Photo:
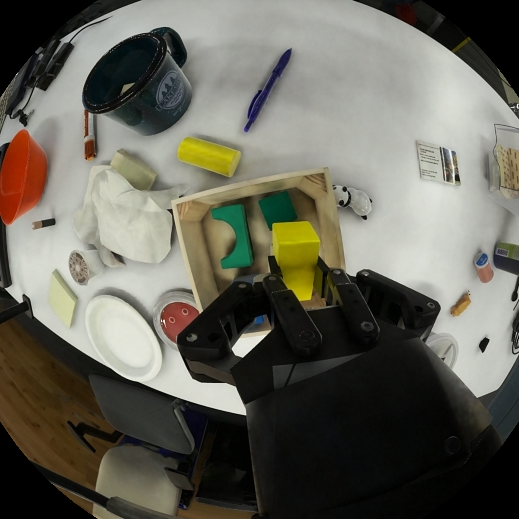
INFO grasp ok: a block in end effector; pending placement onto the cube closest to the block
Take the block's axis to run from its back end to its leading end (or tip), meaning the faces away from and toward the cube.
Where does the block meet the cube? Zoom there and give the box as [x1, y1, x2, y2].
[210, 200, 330, 320]
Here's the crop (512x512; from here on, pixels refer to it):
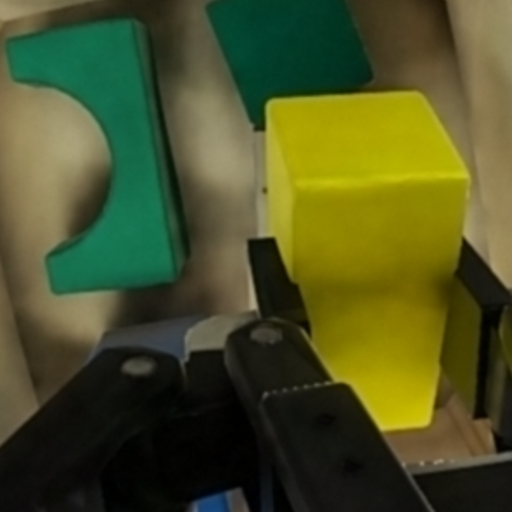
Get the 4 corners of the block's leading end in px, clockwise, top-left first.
(265, 98), (423, 89), (398, 329), (269, 340)
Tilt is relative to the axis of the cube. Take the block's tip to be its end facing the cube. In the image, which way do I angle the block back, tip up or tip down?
Tip down
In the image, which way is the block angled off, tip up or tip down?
Tip up
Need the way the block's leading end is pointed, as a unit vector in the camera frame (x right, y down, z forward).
[-0.06, -0.62, 0.78]
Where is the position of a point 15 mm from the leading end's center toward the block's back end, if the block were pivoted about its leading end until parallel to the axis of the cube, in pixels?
(347, 239)
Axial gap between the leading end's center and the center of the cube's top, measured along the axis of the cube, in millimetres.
Hard to tell when looking along the axis: probably 3 to 23 mm. A side view would settle it.
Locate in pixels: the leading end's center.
(340, 226)
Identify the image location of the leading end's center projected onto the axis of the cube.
(332, 208)
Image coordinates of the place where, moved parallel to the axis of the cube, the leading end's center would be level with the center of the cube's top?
(333, 213)
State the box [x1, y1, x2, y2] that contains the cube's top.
[252, 124, 396, 269]
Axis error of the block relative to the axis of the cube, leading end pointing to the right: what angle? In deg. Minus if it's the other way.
-5.9
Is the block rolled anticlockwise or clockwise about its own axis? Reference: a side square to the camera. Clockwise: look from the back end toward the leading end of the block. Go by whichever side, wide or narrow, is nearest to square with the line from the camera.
clockwise
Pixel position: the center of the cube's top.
(325, 197)
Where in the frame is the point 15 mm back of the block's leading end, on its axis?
(353, 274)
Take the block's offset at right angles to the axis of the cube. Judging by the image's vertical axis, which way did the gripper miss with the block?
Down
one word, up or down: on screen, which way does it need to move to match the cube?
up
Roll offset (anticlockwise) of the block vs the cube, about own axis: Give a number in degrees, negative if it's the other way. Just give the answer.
0.5
